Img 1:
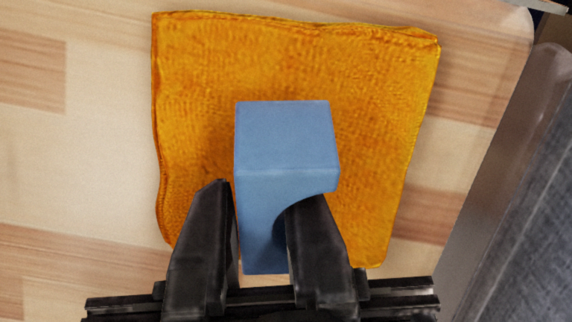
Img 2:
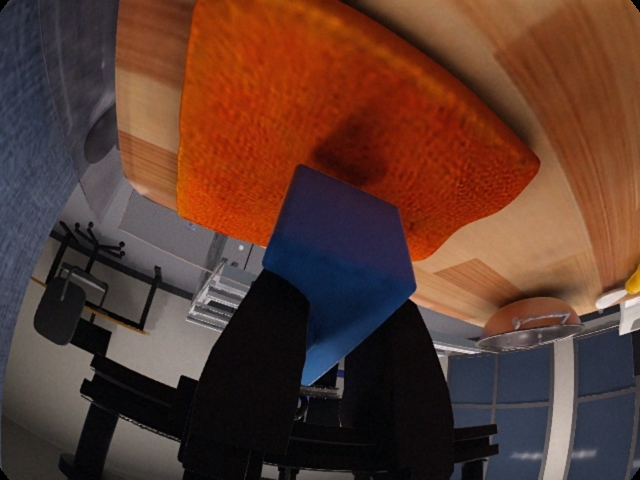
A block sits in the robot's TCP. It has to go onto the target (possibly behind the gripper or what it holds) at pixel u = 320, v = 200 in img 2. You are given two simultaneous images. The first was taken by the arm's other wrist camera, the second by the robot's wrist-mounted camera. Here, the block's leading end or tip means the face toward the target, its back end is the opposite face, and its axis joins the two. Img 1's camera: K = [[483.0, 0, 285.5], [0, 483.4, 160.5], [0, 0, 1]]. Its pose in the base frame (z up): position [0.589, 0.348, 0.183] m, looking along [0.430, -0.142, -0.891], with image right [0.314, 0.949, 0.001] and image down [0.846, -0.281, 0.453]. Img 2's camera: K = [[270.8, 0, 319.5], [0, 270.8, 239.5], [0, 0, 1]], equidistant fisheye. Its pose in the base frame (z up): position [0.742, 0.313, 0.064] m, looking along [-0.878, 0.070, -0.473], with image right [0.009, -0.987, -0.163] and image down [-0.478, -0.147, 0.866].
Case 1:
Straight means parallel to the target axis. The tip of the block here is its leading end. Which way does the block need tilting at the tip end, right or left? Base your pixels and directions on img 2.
Right

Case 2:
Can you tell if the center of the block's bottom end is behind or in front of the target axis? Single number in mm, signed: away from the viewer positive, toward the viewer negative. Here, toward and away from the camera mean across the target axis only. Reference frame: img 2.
8.6

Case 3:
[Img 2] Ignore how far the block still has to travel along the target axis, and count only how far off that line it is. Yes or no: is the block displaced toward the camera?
No

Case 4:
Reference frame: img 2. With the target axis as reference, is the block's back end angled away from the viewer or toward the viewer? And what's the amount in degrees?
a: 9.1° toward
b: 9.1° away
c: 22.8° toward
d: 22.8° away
c

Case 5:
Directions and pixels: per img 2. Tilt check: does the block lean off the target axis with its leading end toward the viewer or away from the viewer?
away

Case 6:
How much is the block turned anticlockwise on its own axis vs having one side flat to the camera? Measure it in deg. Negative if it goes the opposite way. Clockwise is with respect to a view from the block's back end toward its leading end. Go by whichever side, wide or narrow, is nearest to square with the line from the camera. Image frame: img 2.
-15.4

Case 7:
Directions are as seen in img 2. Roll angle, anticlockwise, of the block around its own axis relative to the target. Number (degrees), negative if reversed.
3.7

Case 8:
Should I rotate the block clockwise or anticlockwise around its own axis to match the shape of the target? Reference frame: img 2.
clockwise
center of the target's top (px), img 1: (286, 159)
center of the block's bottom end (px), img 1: (280, 160)
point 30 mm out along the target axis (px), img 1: (286, 199)
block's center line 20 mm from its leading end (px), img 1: (283, 206)
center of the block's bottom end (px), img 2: (309, 258)
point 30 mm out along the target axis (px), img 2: (302, 288)
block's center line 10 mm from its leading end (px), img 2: (305, 281)
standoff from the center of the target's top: 17.0 mm
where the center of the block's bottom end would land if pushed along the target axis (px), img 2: (318, 215)
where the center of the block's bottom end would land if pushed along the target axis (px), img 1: (281, 140)

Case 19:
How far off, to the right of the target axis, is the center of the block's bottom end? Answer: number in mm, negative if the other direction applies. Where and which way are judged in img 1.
-2.2

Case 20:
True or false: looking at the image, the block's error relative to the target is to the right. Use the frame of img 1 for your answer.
False
